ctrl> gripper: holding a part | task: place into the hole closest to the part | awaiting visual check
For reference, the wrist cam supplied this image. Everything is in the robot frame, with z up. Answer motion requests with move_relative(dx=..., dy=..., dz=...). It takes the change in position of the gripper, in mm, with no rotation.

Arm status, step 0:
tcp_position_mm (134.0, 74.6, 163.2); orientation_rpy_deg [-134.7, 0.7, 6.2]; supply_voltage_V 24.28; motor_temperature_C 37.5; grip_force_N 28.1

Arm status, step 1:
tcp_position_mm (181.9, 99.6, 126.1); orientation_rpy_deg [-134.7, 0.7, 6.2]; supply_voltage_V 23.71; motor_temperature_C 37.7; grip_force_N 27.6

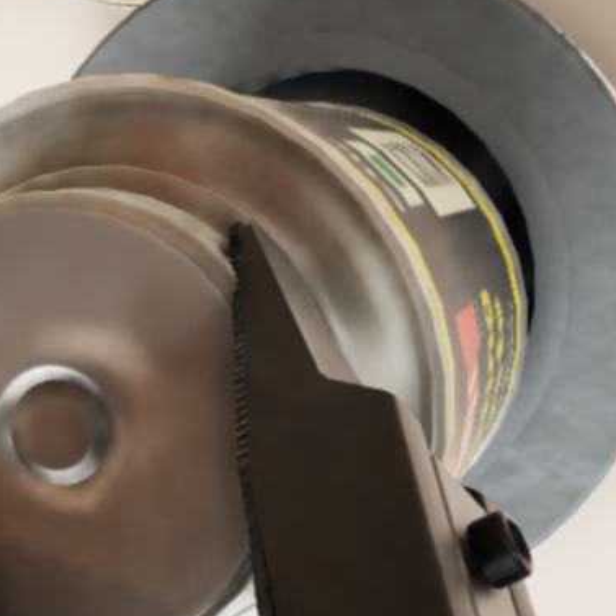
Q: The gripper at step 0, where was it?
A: (134.0, 74.6, 163.2)
